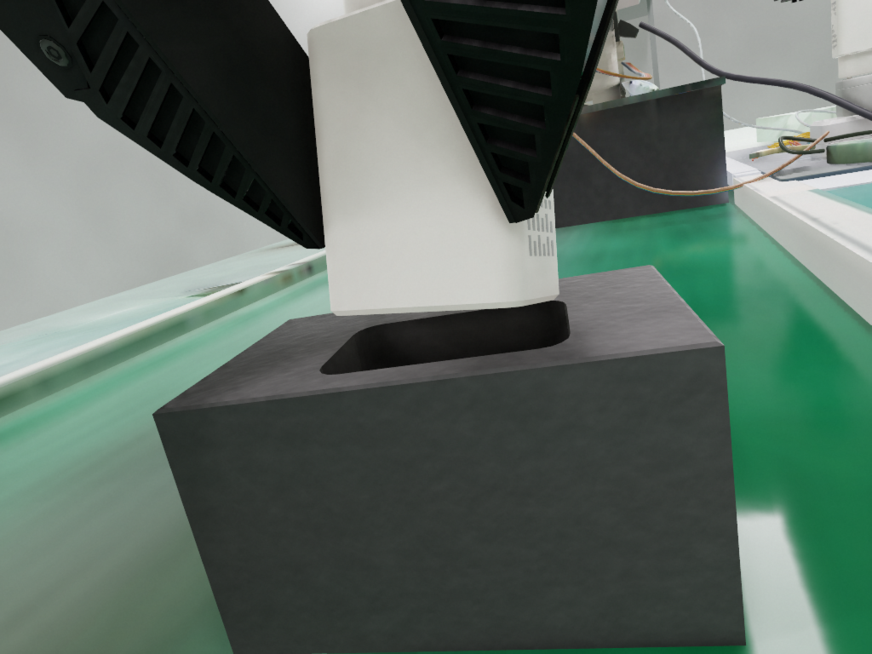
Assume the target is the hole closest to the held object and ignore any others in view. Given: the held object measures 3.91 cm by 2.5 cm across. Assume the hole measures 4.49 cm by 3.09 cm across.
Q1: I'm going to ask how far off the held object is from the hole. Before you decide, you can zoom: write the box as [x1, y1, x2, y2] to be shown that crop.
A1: [190, 80, 660, 550]
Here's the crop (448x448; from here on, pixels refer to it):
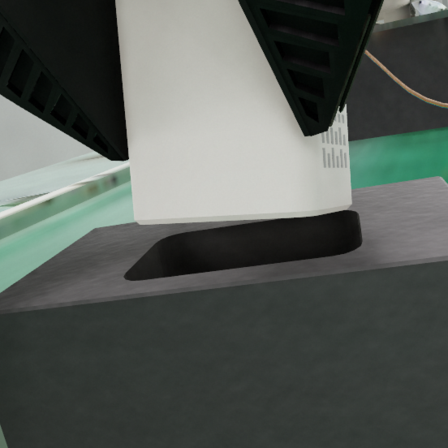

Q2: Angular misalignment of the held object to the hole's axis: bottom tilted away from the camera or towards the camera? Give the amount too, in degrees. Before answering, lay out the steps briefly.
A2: If it were straight, the held object would be seen about 77° from end-on
It's seen about 87° from end-on
Its top leans 87 - 77 = 10° away from the camera, so its bottom points towards the camera
Final answer: Towards, 10°

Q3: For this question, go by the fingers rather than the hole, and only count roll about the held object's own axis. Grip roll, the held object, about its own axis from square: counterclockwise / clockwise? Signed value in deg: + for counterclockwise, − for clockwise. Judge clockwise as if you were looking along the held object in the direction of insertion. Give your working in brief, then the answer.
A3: Across its bottom, its midline runs from (162, 221) to (338, 213)
Square in the fingers, that would run from (168, 221) to (334, 213)
So it's rolled about 6° counterclockwise
Final answer: 6

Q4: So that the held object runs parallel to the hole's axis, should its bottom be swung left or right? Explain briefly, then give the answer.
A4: Bottom at (243, 217)
30 mm back along its center line: (232, 63)
If it were straight, that would be at (213, 62)
The difference has a component of 18.9 px right
At about 5.29 px/mm, that's 18.9 / 5.29 = 3.6 mm
Its top leans asin(3.6 / 30) = 7° that way, so its bottom points left
Final answer: Right

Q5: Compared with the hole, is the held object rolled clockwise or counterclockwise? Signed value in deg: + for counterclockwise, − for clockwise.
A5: -17

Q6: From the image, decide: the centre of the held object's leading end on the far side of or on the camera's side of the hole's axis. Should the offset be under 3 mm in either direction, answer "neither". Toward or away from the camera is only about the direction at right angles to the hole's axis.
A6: neither
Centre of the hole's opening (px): (246, 242)
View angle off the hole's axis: 74°
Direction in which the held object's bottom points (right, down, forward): [0.07, 0.99, 0.07]
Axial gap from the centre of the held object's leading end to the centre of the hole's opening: 5.1 mm
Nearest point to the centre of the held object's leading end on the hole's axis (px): (242, 218)
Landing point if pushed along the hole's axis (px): (248, 242)
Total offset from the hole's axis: 0.3 mm
